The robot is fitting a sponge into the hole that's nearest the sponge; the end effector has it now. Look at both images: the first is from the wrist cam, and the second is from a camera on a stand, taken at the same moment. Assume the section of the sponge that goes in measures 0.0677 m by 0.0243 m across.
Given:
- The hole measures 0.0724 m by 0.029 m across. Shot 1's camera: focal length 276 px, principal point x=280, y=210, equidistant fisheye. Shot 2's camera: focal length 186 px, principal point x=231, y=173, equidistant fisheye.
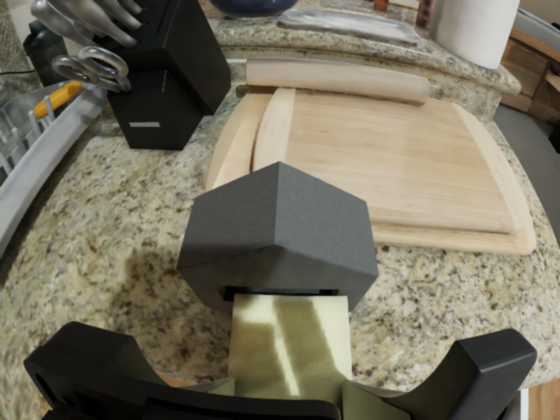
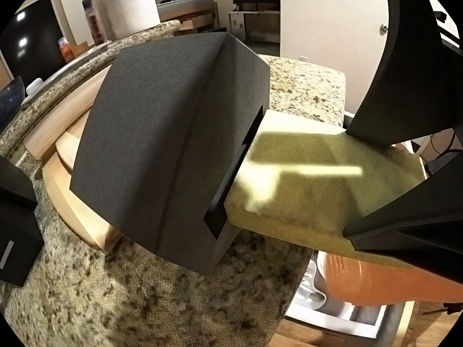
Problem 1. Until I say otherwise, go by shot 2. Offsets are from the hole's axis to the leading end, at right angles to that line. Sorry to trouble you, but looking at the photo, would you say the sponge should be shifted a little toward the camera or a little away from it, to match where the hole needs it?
toward

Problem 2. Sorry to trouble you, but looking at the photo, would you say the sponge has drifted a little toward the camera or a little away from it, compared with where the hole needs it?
away

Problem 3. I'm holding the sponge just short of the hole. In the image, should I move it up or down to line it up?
down

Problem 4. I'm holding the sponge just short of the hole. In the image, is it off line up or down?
up
